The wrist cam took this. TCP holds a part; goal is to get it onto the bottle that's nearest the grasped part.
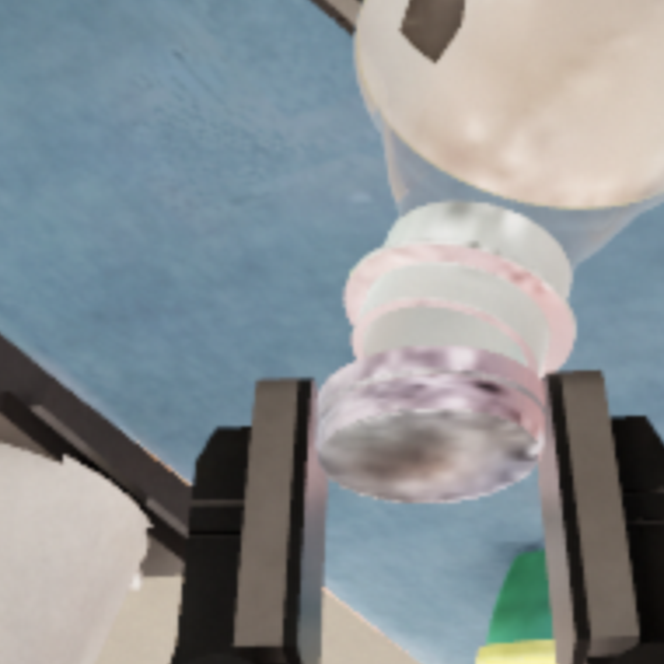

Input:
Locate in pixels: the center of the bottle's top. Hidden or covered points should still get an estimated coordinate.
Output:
[443, 360]

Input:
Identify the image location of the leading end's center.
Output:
[431, 401]

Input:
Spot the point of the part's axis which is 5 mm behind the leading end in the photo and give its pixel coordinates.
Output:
[432, 438]

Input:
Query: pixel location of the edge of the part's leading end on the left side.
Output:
[316, 397]

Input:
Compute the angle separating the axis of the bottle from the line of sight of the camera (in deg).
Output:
56

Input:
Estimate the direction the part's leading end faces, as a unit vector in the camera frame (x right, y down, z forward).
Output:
[-0.03, -0.89, 0.45]

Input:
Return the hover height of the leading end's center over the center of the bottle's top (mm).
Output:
9.0

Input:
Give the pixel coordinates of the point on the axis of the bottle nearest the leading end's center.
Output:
[428, 418]

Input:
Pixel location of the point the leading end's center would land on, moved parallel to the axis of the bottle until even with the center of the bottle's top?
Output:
[447, 343]

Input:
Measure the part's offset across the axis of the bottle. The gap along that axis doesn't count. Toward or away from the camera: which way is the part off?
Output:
Toward the camera

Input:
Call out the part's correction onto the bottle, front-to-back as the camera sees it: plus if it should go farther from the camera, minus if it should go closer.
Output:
+3.9 mm

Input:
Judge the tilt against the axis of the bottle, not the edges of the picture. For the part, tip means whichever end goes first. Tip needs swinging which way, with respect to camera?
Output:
Away from the camera.

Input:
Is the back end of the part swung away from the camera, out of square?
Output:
Yes

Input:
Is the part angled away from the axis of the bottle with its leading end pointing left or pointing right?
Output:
Left

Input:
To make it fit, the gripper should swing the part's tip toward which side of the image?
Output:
Right
